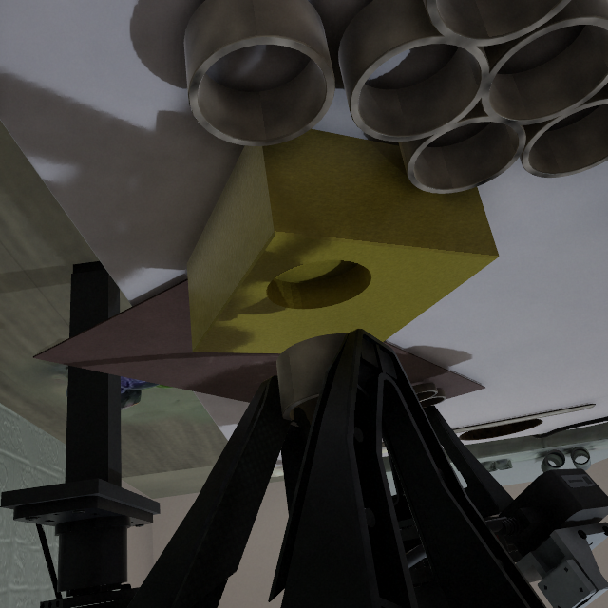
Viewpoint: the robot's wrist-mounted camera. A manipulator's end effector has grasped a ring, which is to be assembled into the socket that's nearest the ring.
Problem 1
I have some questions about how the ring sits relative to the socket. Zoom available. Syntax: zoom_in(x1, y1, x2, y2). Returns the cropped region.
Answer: zoom_in(240, 210, 440, 410)
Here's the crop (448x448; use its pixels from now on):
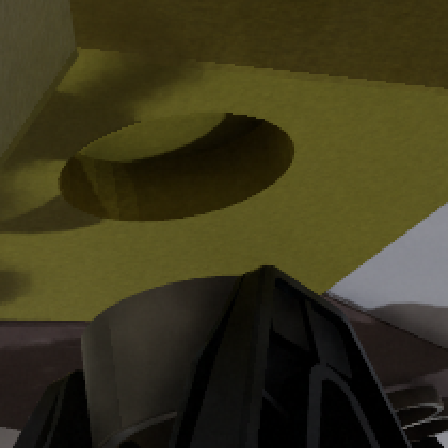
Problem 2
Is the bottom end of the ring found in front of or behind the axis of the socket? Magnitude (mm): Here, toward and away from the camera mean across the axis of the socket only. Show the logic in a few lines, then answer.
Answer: Leading end at [200, 330], socket at [176, 171]
Gap along the axis ≈ 17.7 mm
Pushed straight in, it lands at [175, 182]
Its miss has a component of 10.8 px away from the viewer
Scale that way ≈ 3.84 px/mm
Offset = 10.8 / 3.84 = 2.8 mm
Answer: 2.8 mm behind
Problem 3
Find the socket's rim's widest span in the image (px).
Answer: 238
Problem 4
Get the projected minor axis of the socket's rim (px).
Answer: 102
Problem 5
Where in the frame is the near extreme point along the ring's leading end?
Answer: [191, 278]
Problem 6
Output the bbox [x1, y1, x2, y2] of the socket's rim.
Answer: [58, 112, 293, 221]
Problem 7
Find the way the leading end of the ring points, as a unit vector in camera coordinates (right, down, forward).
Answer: [-0.12, -0.86, 0.49]
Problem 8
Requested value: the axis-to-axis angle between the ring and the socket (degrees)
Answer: 5
